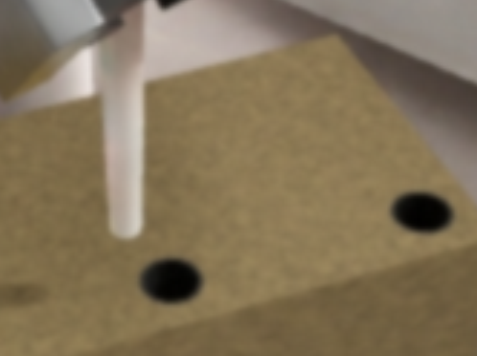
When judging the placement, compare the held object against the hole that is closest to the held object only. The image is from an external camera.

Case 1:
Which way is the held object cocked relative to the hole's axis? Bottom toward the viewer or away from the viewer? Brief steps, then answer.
Bottom at (125, 227)
20 mm back along its center line: (119, 81)
If it were straight, that would be at (117, 76)
The difference has a component of 4.7 px toward the viewer
At about 6.59 px/mm, that's 4.7 / 6.59 = 0.7 mm
Its rear end leans asin(0.7 / 20) = 2° that way, so its bottom points away from the viewer
Answer: Away
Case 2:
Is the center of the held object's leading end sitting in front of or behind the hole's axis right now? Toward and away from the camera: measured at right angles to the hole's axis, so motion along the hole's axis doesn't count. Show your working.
Bottom at (125, 227), hole at (171, 280)
Gap along the axis ≈ 9.4 mm
Pushed straight in, it lands at (129, 288)
Its miss has a component of 6.9 px toward the viewer
Scale that way ≈ 6.81 px/mm
Offset = 6.9 / 6.81 = 1.0 mm
Answer: In front
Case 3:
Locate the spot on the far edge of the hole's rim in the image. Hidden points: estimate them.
(170, 260)
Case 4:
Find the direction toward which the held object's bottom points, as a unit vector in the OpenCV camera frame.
[0.09, 0.74, 0.66]
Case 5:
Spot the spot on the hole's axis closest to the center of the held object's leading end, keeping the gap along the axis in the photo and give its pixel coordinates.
(169, 219)
